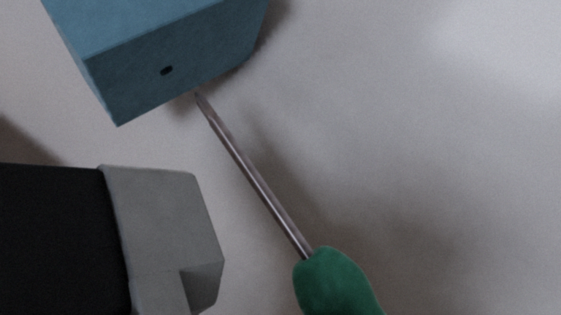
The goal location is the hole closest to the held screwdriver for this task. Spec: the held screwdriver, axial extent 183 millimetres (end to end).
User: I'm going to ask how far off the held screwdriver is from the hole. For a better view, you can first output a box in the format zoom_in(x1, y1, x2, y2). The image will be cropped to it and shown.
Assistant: zoom_in(110, 30, 260, 180)
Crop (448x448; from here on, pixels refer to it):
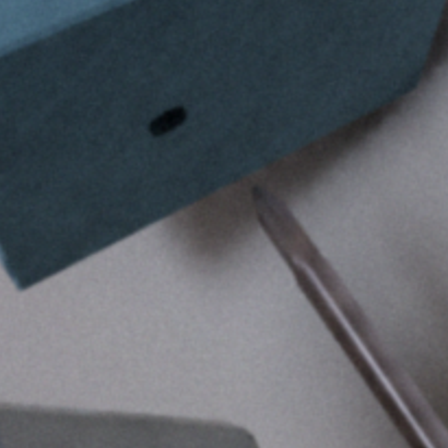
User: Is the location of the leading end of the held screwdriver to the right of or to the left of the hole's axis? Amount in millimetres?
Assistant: 4.2 mm right
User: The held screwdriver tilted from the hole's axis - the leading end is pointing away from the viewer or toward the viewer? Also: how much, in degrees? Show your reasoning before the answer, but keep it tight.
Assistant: Leading end at (253, 187)
30 mm back along its center line: (385, 375)
If it were straight, that would be at (386, 376)
The difference has a component of 0.8 px toward the viewer
At about 1.12 px/mm, that's 0.8 / 1.12 = 0.7 mm
Its tail end leans asin(0.7 / 30) = 1° that way, so its leading end points away from the viewer
So: 1° away
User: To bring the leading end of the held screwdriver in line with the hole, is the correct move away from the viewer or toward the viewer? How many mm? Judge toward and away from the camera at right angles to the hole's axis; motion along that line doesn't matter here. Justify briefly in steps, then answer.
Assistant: Leading end at (253, 187), hole at (168, 121)
Gap along the axis ≈ 14.7 mm
Pushed straight in, it lands at (190, 96)
Its miss has a component of 9.4 px toward the viewer
Scale that way ≈ 3.49 px/mm
Offset = 9.4 / 3.49 = 2.7 mm
So: 2.7 mm away
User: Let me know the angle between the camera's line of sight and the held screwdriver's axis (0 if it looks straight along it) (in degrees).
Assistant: 69
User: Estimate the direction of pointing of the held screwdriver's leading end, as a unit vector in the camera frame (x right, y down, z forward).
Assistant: [-0.58, -0.81, 0.10]
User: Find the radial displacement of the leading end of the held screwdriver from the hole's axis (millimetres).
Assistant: 5.0
